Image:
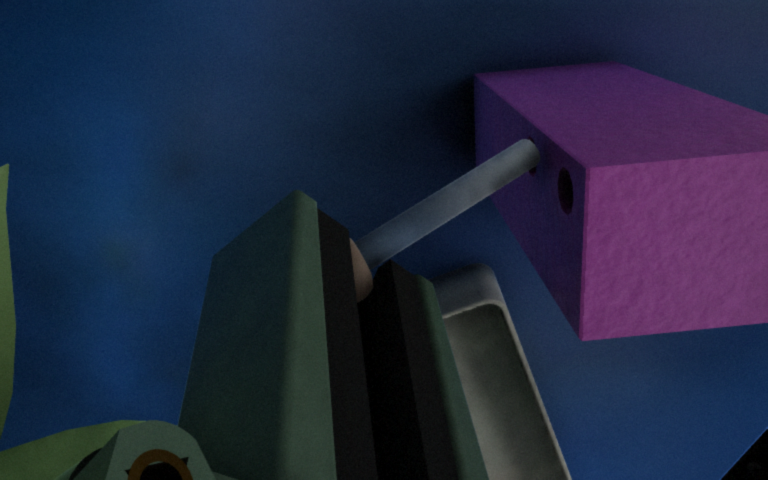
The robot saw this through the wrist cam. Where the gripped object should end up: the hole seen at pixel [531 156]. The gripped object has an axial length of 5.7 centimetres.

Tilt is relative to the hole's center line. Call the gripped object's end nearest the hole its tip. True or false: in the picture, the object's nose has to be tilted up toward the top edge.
False

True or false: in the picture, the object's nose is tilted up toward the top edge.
True

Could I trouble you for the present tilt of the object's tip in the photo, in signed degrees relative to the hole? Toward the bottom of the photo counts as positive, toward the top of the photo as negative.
-24°

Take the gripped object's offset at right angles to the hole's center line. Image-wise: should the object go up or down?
Down

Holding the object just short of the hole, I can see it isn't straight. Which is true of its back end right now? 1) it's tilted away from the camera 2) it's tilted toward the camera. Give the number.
2

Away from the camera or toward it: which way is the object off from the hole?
toward
